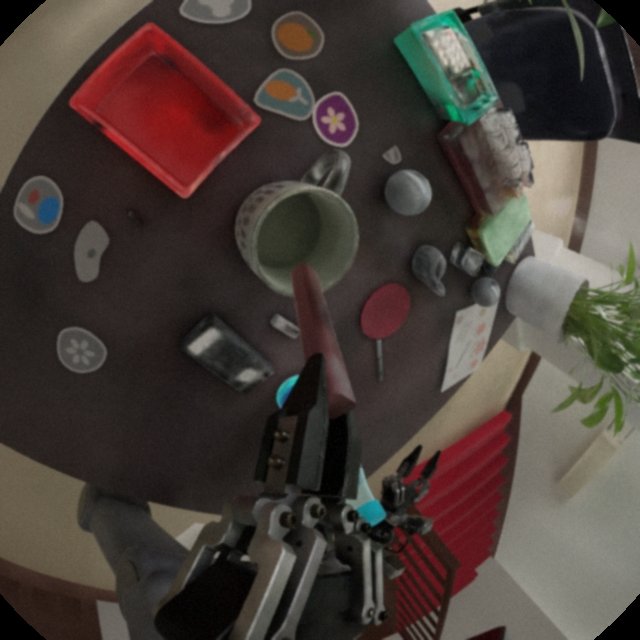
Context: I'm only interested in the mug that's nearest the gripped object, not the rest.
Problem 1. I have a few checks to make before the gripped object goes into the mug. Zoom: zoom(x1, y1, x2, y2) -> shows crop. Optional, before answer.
zoom(130, 130, 390, 390)
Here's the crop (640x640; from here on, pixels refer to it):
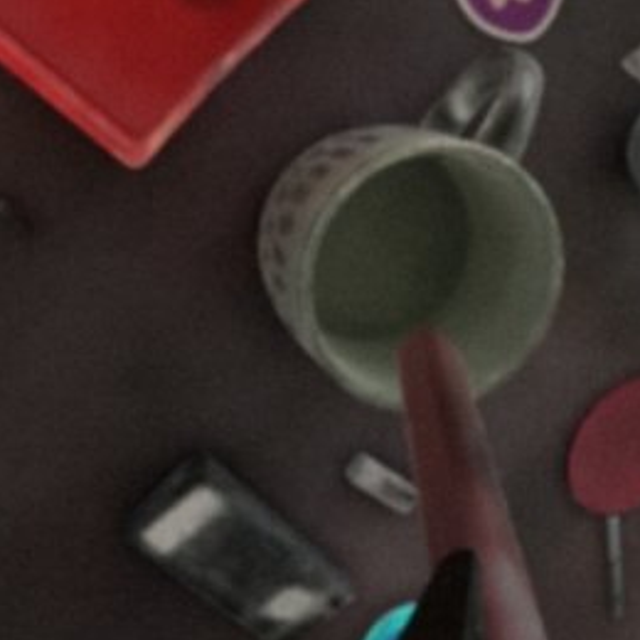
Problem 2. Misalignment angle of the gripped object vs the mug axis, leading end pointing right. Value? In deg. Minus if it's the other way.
+14.4
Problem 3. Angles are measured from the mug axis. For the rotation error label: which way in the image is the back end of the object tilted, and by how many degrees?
Left, 14.4°
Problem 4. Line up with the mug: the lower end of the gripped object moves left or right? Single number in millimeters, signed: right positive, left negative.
+17.4
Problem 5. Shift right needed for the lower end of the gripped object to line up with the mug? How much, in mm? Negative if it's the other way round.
+17.4
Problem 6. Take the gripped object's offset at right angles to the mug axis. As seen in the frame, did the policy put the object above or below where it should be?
Below
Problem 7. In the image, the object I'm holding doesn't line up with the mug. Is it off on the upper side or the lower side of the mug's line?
lower
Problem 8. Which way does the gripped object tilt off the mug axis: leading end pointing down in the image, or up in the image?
Up
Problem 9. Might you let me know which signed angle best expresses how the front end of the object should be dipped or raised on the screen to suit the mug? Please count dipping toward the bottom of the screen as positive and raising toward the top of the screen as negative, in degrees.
+8.4°
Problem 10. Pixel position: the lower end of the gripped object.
(428,355)
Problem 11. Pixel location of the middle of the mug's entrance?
(440,281)
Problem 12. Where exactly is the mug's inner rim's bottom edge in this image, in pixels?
(442,401)
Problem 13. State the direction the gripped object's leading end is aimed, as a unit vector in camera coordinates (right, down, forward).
[-0.16, -0.61, 0.77]
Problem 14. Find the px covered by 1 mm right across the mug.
2.8
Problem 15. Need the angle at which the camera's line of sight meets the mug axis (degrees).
25.9
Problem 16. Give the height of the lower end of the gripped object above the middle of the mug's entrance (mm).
33.9
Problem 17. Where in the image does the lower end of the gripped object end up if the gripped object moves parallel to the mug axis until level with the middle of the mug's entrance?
(391,322)
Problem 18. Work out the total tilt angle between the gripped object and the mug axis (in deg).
16.8
